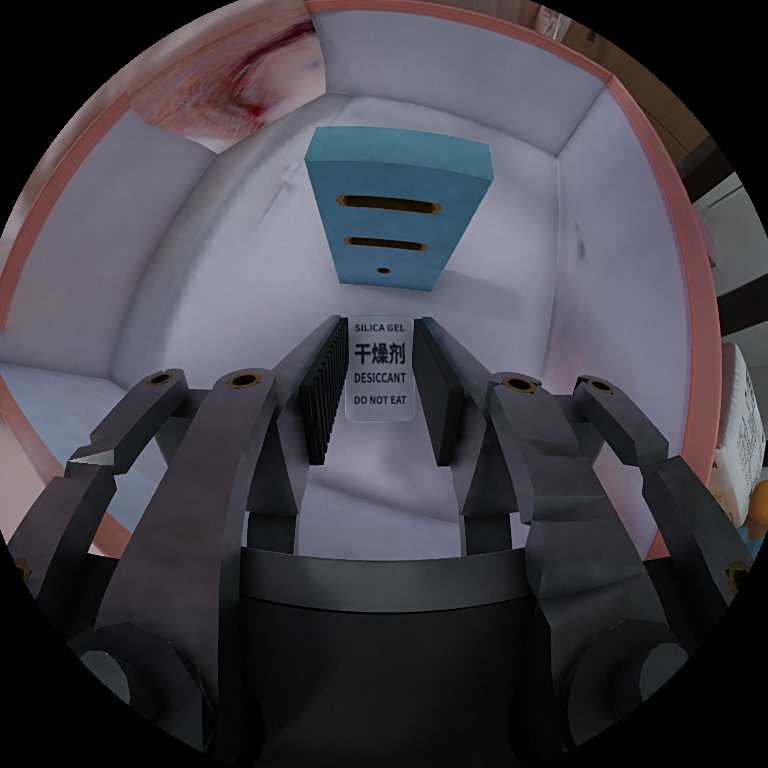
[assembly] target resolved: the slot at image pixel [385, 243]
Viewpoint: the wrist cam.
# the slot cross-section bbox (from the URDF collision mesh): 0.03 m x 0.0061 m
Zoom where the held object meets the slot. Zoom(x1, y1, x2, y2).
zoom(190, 110, 510, 430)
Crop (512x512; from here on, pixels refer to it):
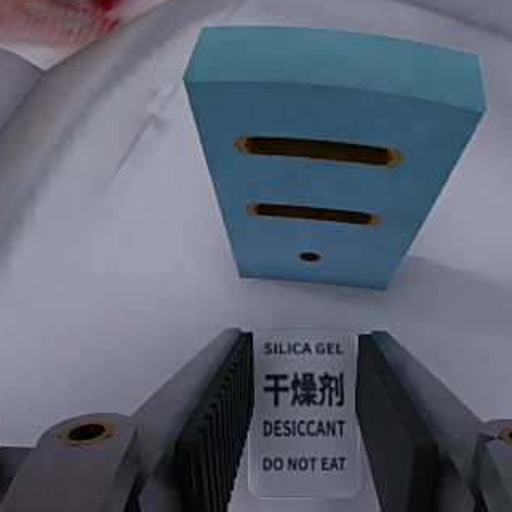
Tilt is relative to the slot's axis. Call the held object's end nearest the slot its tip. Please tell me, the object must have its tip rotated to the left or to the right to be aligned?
To the right.
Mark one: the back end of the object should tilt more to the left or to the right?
left
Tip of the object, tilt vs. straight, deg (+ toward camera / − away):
-4°
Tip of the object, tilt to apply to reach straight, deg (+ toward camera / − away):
4°
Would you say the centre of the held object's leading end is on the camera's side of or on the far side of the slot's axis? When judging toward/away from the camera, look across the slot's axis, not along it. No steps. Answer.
Far side
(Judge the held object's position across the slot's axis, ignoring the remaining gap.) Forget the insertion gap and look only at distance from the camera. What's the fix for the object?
Move it toward the camera.
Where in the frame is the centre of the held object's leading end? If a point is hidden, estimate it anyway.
[303, 328]
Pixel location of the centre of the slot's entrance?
[313, 213]
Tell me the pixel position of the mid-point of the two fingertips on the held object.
[305, 372]
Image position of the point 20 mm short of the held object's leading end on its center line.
[304, 400]
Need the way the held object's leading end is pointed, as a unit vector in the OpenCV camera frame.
[-0.01, -0.99, 0.12]
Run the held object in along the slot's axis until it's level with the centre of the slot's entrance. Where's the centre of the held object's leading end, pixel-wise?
[312, 243]
